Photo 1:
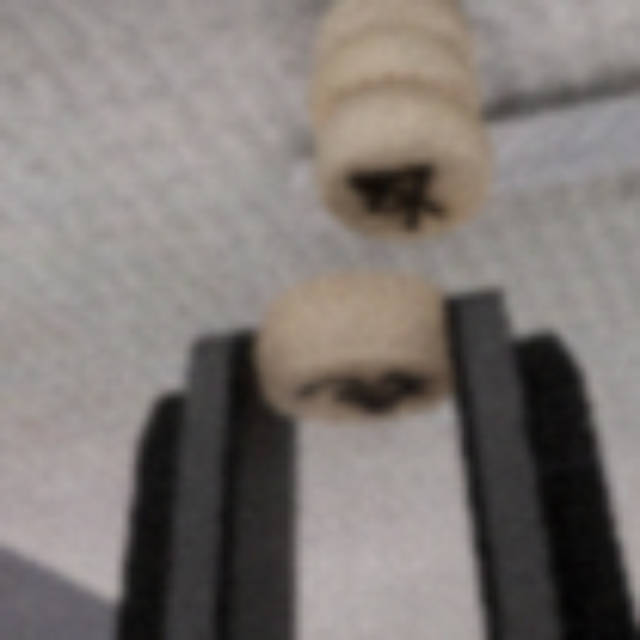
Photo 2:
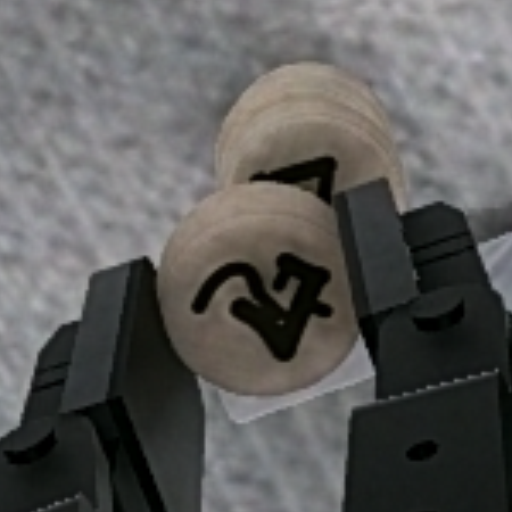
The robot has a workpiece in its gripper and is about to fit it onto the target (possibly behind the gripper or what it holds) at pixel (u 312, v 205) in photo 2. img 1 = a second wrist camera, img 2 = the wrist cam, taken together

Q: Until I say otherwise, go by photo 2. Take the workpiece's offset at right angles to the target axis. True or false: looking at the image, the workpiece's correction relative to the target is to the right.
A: True

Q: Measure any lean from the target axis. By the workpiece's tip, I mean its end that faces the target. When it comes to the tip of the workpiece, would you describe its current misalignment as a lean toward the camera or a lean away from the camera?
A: Toward

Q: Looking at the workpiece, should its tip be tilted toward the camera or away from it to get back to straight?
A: away

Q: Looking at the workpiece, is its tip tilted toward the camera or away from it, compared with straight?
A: toward

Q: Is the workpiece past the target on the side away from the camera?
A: Yes
